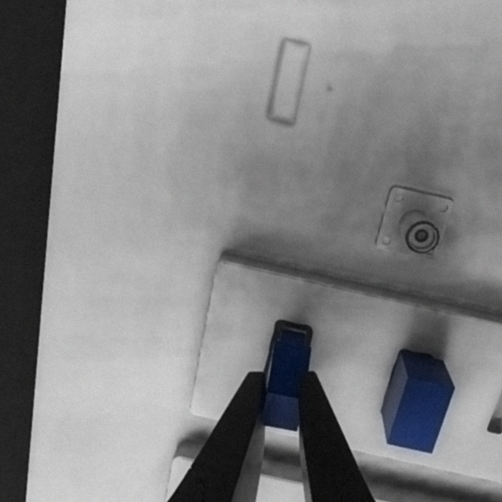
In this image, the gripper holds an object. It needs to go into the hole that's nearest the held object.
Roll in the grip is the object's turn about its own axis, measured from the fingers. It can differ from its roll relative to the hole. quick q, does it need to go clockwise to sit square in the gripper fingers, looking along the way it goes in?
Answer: no
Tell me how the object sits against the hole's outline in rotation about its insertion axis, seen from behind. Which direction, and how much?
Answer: Counterclockwise, 2 degrees
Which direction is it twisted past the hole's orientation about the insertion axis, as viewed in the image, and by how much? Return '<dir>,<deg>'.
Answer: counterclockwise,2
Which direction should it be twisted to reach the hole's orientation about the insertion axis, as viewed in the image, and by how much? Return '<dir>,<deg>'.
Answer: clockwise,2
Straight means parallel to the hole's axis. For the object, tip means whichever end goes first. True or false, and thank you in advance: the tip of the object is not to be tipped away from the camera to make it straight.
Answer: False
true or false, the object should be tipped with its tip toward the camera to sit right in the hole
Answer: false
